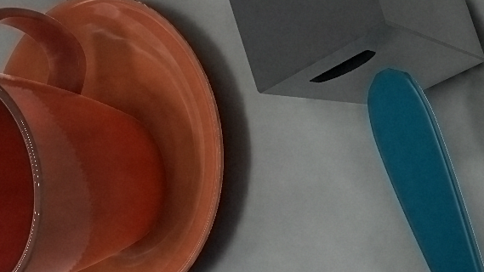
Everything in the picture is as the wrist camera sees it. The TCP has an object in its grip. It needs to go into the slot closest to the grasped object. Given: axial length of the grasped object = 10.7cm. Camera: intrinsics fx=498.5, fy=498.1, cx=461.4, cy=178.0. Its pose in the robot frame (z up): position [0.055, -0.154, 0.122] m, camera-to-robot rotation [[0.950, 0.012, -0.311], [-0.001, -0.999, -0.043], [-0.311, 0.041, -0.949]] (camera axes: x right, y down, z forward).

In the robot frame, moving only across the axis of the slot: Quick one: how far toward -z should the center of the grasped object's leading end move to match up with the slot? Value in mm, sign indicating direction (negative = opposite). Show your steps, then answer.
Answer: Move to the right ≈ -6.6 mm, along [0.86, 0.30, -0.42]
Move away from the viewer ≈ 3.9 mm, along [-0.39, -0.14, -0.91]
z: -6.6 × -0.42 + 3.9 × -0.91 = -0.8 mm
=> 0.8
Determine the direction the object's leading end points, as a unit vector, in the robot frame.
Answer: [-0.38, 0.92, 0.04]
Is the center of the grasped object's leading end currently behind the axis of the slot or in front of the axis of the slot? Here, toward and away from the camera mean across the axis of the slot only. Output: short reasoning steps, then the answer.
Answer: Leading end at (384, 71), slot at (345, 67)
Gap along the axis ≈ 4.2 mm
Pushed straight in, it lands at (377, 50)
Its miss has a component of 7.4 px toward the viewer
Scale that way ≈ 1.87 px/mm
Offset = 7.4 / 1.87 = 4.0 mm
=> in front
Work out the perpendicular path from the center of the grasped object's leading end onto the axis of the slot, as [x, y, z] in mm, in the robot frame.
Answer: [-7.2, -2.6, -0.8]
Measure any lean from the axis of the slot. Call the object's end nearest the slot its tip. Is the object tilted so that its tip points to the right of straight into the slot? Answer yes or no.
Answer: no
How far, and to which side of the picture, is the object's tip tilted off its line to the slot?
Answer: 3° to the left
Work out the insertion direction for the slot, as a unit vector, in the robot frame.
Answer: [-0.33, 0.94, 0.00]
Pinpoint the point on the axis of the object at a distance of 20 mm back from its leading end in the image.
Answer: (424, 172)
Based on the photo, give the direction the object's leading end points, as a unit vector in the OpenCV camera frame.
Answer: [-0.37, -0.93, 0.04]
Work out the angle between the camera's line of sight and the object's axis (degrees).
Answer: 73°
